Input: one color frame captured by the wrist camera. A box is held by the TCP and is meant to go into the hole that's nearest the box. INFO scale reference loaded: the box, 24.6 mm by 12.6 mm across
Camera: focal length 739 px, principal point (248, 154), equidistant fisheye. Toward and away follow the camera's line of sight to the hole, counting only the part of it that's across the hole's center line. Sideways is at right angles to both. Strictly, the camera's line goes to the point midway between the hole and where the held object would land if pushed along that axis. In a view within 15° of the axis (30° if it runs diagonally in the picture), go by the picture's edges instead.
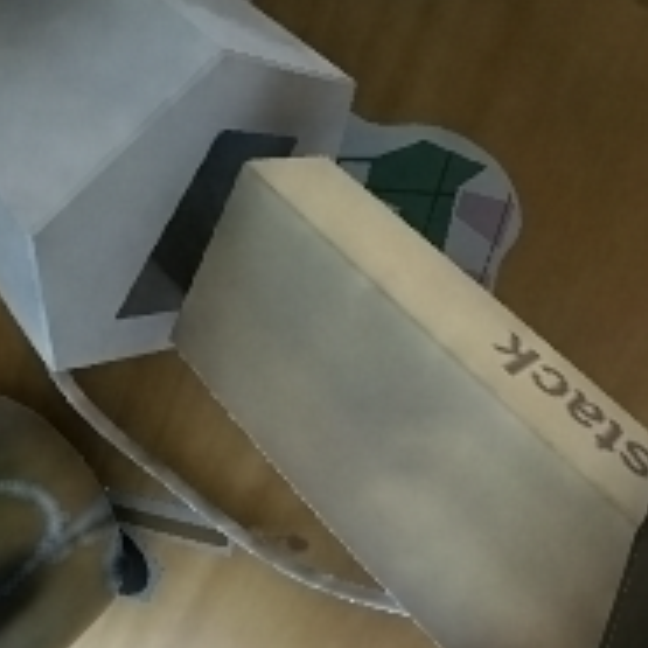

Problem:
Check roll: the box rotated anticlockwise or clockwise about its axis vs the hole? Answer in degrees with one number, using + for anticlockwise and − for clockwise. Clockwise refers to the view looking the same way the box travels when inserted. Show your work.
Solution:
Across its leading end, its midline runs from (207, 328) to (287, 155)
Matched to the hole, that would run from (196, 330) to (297, 155)
So it's rolled about 8° anticlockwise
=> +8

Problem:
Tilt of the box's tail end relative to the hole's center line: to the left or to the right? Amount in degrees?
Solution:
0°

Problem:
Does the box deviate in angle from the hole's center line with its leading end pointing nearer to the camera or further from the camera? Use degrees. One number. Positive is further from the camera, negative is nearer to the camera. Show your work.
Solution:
If it were straight, the box would be seen about 64° from end-on
It's seen about 59° from end-on
Its tail end leans 64 - 59 = 5° nearer to the camera, so its leading end points further from the camera
=> +5

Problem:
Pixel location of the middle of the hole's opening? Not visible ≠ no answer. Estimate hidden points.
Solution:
(206, 229)

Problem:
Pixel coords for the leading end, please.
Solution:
(244, 248)

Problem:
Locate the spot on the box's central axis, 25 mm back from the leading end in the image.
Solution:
(401, 407)

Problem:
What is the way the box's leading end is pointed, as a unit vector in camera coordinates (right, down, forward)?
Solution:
[-0.60, -0.54, 0.59]

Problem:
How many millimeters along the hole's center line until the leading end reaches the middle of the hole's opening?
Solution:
4.9 mm

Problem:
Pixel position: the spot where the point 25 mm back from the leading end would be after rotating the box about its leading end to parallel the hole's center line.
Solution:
(405, 409)

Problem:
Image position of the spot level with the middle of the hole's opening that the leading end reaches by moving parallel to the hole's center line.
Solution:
(217, 221)
